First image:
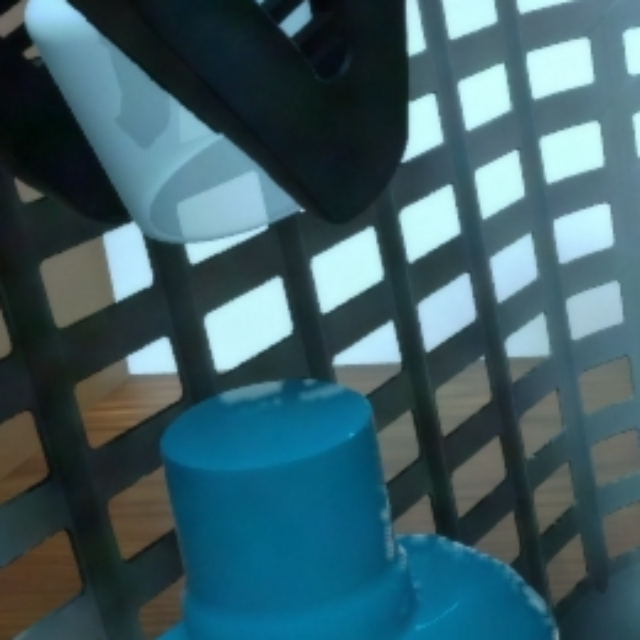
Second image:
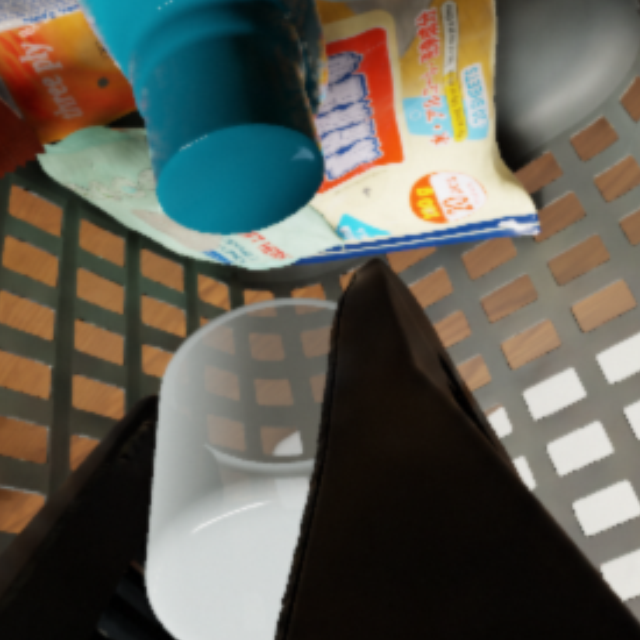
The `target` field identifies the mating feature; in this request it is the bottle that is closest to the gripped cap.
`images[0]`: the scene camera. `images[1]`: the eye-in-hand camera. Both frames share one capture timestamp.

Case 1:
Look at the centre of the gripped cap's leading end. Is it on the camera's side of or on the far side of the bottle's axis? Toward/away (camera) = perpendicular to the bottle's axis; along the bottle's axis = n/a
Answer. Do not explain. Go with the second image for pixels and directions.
far side
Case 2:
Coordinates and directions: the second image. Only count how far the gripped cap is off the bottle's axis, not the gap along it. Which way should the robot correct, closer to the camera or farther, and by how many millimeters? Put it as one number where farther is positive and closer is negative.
-5.8 mm
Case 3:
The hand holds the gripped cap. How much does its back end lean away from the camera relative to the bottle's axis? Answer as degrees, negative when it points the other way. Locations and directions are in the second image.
-17
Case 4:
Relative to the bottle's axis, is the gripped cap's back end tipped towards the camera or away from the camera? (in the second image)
towards
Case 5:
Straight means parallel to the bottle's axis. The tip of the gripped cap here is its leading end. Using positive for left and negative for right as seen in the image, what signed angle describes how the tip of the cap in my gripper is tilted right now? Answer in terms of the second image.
-5°
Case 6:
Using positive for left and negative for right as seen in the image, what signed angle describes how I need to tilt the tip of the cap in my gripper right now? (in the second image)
5°
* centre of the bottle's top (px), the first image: (264,416)
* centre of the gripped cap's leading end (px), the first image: (268,163)
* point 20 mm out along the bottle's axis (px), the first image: (235,257)
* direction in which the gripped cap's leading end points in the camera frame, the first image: [0.36, 0.77, 0.53]
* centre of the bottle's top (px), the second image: (243,188)
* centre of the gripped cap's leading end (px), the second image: (287,389)
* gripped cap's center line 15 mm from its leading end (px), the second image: (297,490)
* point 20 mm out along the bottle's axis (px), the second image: (268,303)
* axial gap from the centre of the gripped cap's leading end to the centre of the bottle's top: 29.7 mm
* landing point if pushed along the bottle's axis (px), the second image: (249,211)
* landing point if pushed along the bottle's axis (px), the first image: (309,403)
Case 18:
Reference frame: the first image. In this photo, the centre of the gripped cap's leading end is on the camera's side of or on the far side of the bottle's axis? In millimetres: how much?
far side, 1.8 mm
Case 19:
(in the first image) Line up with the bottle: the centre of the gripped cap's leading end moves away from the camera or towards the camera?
towards
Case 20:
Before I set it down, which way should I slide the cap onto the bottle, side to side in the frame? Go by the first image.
Left
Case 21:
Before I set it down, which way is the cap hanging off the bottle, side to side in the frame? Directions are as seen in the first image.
Right
